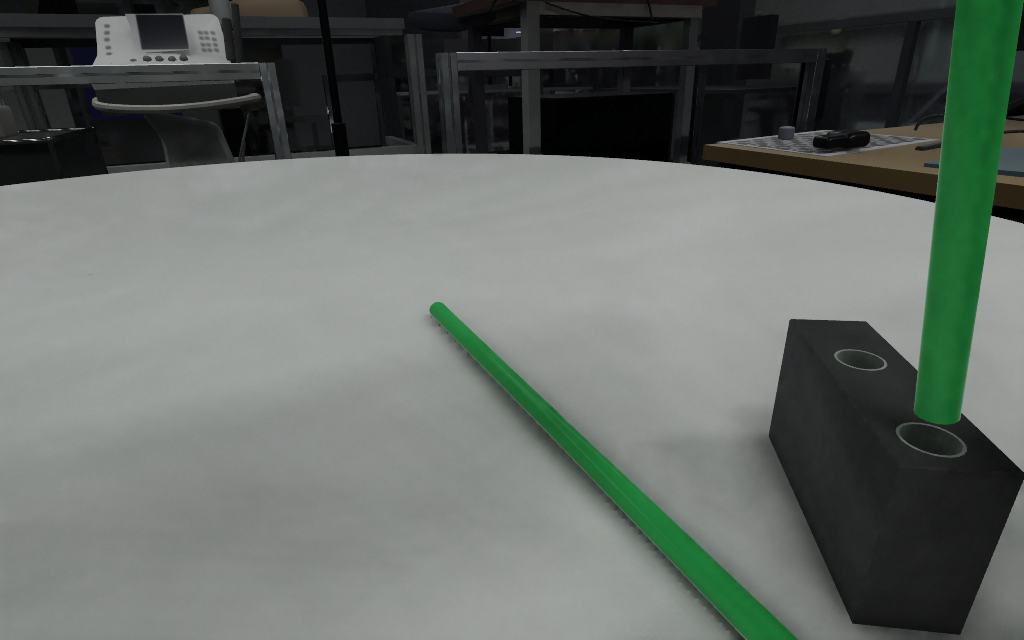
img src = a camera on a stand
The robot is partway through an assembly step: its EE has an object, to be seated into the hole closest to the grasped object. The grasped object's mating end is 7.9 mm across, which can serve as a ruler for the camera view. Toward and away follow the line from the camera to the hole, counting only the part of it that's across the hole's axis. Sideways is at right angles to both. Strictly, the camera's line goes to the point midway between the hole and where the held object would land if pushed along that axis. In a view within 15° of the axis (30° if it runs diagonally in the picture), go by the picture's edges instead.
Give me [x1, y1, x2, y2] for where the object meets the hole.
[784, 270, 1024, 510]
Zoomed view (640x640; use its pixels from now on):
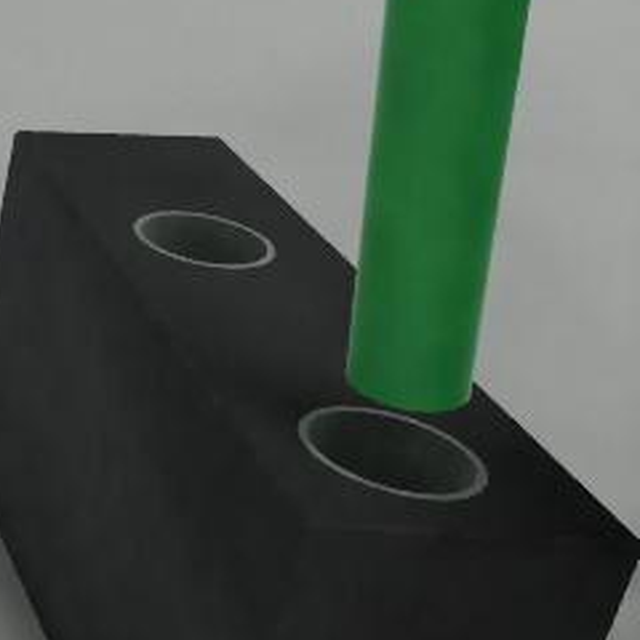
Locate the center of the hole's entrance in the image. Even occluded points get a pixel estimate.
(391, 451)
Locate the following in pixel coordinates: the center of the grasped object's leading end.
(407, 383)
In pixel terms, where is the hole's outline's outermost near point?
(380, 485)
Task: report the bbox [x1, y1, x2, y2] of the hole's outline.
[307, 410, 477, 495]
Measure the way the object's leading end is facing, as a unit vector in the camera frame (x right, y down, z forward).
[0.15, 0.92, 0.36]
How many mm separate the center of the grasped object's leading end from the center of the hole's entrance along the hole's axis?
6.0 mm
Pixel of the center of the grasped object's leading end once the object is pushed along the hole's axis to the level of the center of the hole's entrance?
(385, 450)
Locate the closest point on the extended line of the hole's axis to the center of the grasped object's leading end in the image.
(412, 384)
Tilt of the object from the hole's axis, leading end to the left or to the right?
right
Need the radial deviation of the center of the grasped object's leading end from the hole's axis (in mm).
0.3
